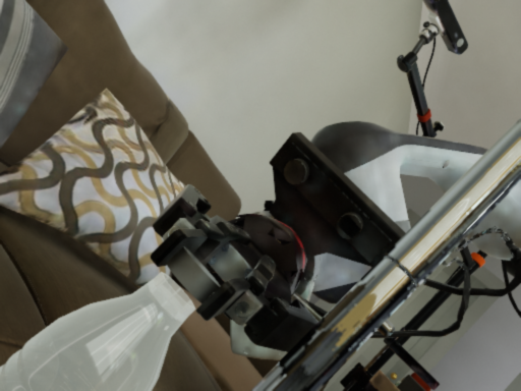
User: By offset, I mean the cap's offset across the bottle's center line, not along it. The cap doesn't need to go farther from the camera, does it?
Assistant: No, it doesn't.
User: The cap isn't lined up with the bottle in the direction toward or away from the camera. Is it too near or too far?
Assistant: Too far
